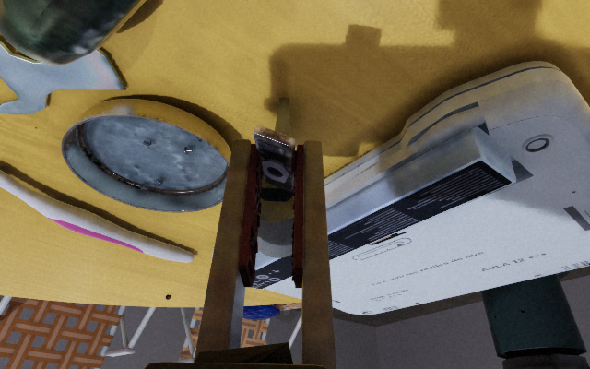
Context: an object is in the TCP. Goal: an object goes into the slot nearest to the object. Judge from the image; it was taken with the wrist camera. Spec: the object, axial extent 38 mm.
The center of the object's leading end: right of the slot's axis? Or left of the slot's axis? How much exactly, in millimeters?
1.6 mm right
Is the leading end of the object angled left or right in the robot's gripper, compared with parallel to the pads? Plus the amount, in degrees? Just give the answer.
1° left
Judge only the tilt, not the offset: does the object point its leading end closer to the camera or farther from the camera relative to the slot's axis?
Farther
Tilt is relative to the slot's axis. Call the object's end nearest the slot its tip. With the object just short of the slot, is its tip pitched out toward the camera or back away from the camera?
Back away from the camera
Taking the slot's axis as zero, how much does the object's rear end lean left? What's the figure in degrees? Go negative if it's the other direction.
1
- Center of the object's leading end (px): (279, 184)
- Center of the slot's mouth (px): (275, 194)
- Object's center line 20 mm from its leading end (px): (277, 161)
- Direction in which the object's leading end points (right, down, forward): [0.00, 0.35, 0.94]
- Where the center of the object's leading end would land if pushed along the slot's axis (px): (280, 194)
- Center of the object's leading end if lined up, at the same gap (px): (275, 184)
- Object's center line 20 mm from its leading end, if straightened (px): (277, 150)
